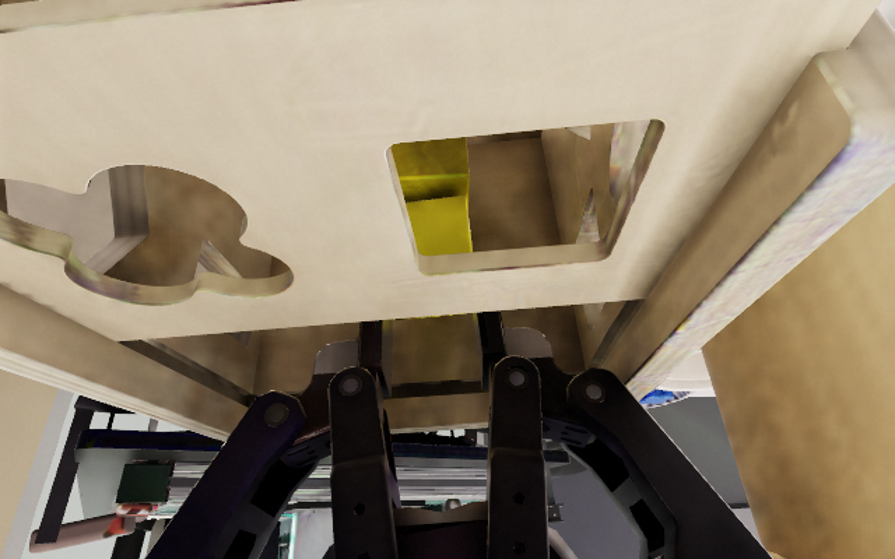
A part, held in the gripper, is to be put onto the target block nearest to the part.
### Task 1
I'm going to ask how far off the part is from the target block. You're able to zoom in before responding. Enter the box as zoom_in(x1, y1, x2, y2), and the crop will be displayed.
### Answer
zoom_in(330, 110, 520, 300)
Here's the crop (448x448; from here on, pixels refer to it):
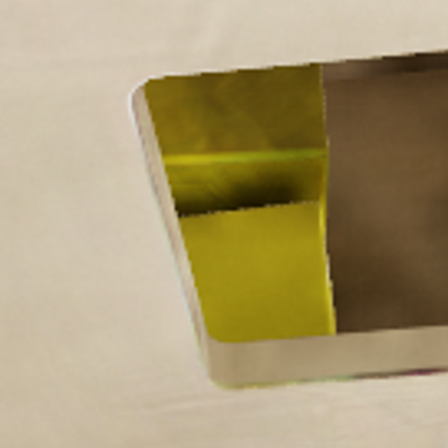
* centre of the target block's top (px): (226,224)
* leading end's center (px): (227,272)
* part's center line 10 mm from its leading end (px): (230,330)
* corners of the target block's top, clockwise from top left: (111,163), (330,153), (325,276), (138,285)
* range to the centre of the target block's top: 16.4 cm
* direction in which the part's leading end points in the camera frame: [-0.06, -0.88, 0.48]
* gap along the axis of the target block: 5.6 mm
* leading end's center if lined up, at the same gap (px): (228,256)

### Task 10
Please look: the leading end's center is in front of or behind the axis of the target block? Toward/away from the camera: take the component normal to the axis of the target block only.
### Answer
behind

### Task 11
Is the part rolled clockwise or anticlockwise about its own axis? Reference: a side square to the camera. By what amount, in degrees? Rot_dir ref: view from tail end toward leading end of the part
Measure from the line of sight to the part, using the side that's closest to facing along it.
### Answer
anticlockwise, 7°

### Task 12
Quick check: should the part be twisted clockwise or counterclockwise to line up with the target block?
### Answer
clockwise

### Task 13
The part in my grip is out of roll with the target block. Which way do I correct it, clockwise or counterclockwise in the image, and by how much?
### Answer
Clockwise, by 6°.

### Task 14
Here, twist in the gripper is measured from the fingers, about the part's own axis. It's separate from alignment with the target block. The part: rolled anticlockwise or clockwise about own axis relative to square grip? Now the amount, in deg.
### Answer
anticlockwise, 6°

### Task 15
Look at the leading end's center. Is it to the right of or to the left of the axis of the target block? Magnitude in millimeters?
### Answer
left, 0.2 mm

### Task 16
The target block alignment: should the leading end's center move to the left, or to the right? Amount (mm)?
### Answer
right, 0.2 mm

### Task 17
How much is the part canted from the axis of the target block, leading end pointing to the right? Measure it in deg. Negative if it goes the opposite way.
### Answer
-1

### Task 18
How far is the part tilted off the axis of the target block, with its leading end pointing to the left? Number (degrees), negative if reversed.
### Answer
+1
